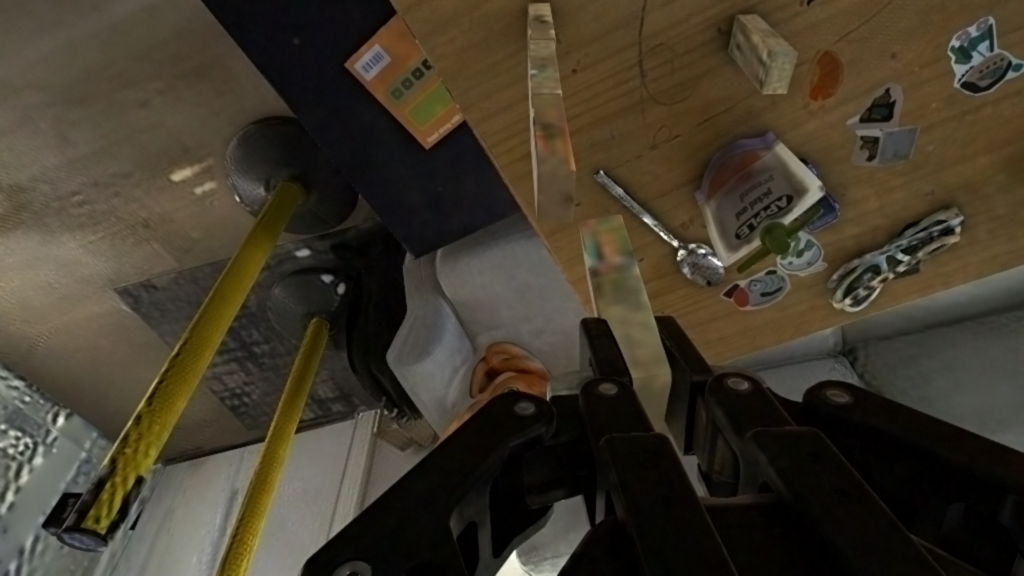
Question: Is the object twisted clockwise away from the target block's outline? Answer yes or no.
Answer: No
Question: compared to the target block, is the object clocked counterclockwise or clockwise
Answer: counterclockwise
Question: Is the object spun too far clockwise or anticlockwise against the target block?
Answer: anticlockwise
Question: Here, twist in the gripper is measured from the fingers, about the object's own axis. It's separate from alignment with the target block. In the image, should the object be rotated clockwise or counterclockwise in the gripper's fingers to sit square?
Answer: clockwise
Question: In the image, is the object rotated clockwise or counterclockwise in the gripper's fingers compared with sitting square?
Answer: counterclockwise
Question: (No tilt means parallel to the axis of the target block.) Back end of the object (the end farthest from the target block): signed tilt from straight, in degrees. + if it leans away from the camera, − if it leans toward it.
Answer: -3°
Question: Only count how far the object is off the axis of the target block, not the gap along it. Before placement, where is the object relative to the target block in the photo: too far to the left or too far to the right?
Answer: It's too far to the right.
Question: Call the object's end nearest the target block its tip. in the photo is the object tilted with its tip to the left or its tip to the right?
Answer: left
